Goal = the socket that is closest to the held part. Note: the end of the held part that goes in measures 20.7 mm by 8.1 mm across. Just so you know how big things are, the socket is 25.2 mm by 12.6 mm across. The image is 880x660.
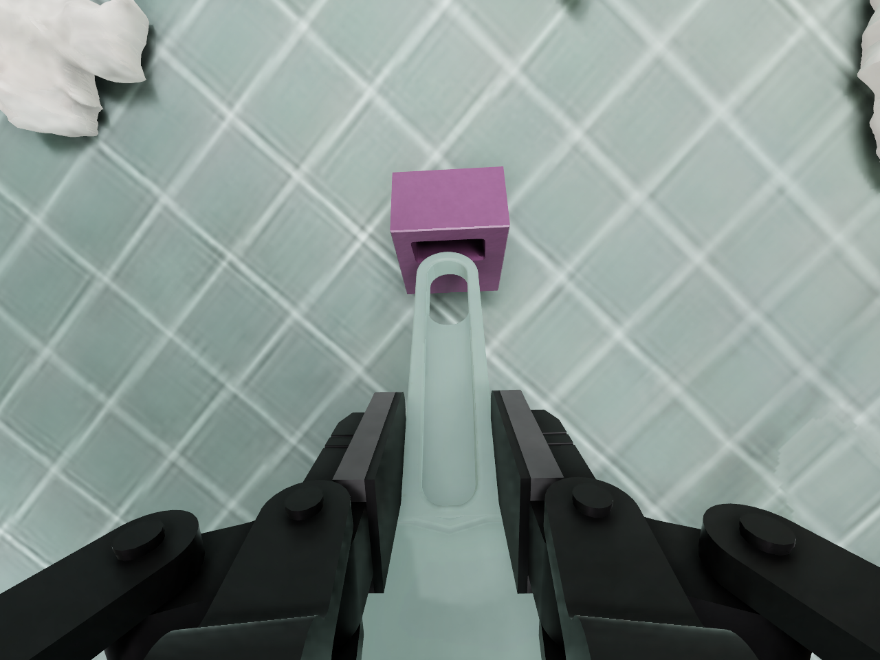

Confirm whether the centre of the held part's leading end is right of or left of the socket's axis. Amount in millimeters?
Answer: left, 0.2 mm

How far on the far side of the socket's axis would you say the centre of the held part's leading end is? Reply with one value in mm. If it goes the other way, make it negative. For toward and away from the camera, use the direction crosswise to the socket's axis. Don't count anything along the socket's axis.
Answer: 2.6

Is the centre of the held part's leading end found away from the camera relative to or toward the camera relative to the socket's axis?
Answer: away

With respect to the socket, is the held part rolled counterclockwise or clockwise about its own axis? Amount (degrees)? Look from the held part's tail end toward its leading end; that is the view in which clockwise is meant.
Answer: clockwise, 1°

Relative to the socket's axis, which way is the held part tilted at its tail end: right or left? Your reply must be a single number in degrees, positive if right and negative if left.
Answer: -1

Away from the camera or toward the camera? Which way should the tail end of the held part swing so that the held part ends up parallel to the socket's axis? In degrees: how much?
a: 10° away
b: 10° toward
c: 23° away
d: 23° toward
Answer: a

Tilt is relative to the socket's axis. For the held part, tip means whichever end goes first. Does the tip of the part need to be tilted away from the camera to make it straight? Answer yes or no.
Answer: no

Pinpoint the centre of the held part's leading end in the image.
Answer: [448, 258]

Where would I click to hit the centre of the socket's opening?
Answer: [449, 251]

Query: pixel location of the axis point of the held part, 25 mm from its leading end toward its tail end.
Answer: [448, 316]

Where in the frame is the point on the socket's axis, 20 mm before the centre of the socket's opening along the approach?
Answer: [450, 303]

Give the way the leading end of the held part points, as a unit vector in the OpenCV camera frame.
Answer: [0.01, -0.83, 0.56]

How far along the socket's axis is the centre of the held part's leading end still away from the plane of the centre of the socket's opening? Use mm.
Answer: 1.1 mm

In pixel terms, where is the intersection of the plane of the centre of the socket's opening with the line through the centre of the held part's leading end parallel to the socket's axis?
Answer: [448, 255]

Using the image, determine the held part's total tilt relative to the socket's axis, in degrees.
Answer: 10°
